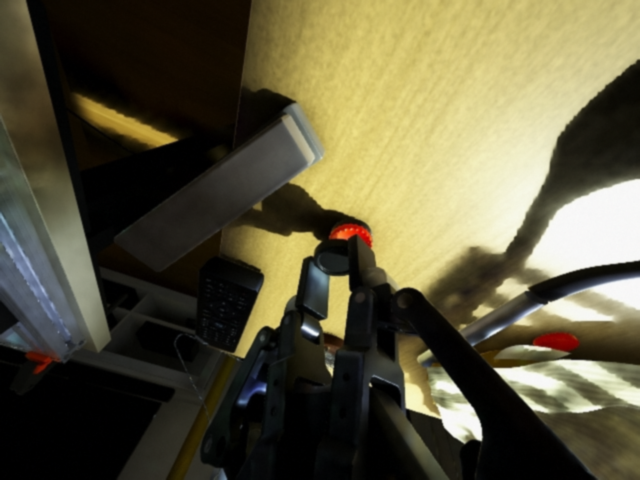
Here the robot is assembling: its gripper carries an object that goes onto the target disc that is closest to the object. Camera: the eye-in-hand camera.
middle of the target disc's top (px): (349, 246)
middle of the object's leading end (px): (337, 254)
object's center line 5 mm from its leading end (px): (337, 260)
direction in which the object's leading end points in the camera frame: [0.07, -0.71, 0.70]
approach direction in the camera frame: [0.13, -0.61, 0.78]
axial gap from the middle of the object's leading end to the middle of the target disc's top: 13.5 mm
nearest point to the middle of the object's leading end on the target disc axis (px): (349, 258)
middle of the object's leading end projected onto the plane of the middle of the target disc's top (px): (338, 242)

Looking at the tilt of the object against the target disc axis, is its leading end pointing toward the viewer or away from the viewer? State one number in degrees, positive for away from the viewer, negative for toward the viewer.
-8

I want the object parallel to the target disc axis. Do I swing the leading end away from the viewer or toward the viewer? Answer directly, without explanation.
away

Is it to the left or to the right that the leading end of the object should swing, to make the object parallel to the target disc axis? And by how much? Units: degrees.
3° right

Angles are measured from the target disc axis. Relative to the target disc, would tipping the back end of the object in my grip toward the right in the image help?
No
